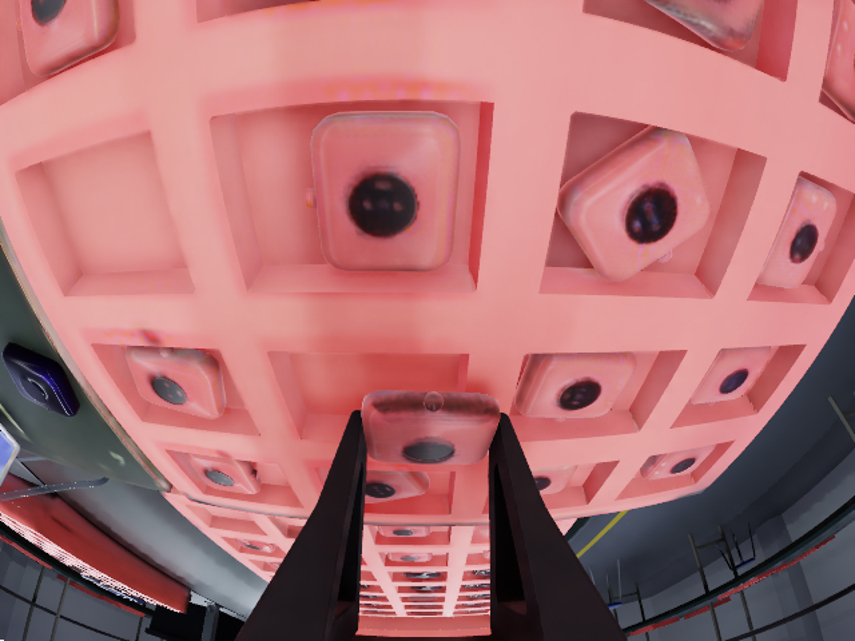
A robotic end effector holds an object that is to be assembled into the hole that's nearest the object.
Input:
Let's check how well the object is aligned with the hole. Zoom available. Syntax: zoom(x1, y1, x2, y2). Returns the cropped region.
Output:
zoom(140, 131, 650, 641)
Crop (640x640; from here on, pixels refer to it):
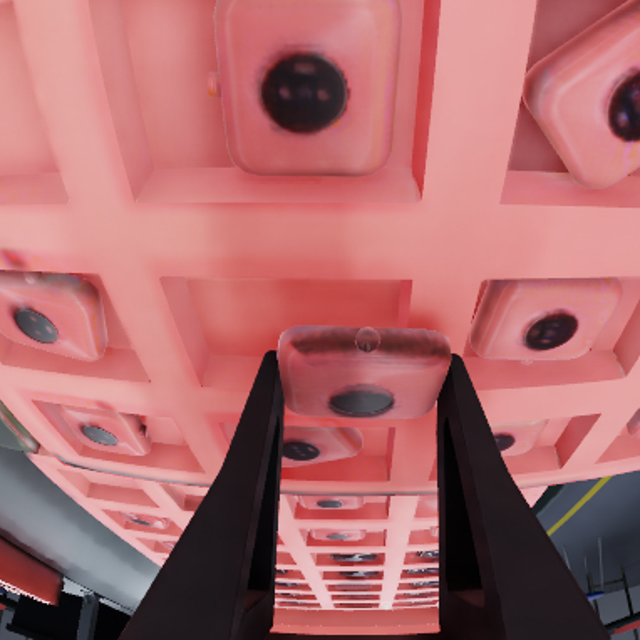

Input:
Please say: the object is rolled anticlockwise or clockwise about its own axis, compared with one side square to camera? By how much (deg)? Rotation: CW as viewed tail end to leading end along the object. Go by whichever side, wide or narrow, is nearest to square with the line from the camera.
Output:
4° clockwise

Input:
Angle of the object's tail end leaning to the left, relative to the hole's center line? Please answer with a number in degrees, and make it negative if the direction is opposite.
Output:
0

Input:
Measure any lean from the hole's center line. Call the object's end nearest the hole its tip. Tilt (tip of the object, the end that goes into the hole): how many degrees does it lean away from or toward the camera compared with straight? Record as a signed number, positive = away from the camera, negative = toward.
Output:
-5°

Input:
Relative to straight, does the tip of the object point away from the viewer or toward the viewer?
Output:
toward

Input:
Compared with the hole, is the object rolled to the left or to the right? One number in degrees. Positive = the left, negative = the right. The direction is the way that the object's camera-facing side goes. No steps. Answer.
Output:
-3

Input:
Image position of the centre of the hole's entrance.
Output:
(290, 342)

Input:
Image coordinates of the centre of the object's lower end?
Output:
(361, 363)

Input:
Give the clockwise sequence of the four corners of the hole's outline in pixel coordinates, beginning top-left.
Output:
(158, 274), (415, 277), (399, 391), (199, 387)

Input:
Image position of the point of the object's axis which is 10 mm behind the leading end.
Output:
(362, 397)

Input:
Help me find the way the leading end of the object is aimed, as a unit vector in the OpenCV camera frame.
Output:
[0.00, -0.70, 0.72]

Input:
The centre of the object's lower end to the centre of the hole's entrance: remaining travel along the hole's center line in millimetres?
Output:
6.7 mm

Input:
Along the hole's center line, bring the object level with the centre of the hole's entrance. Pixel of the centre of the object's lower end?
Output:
(361, 343)
